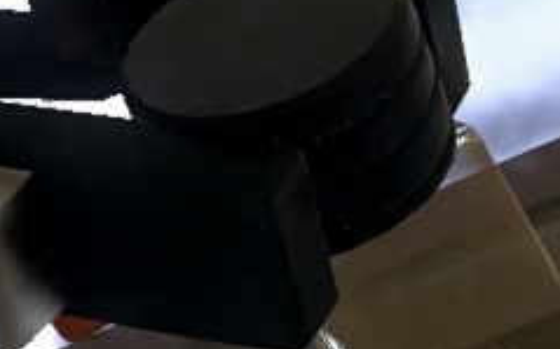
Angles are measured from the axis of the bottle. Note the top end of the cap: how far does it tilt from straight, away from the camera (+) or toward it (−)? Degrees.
-7.9°
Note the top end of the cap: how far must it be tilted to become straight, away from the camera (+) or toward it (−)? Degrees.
7.9°
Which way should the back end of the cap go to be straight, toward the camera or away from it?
Away from the camera, by 7.9°.
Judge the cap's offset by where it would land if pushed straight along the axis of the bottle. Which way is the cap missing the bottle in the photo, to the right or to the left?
It's missing it to the left.
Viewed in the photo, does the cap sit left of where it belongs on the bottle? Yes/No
Yes
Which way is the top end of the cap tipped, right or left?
It's tipped right.
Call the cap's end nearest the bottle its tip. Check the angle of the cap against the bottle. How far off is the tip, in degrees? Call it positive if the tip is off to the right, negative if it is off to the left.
-8.4°
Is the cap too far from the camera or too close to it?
Too far from the camera, by 1.5 mm.
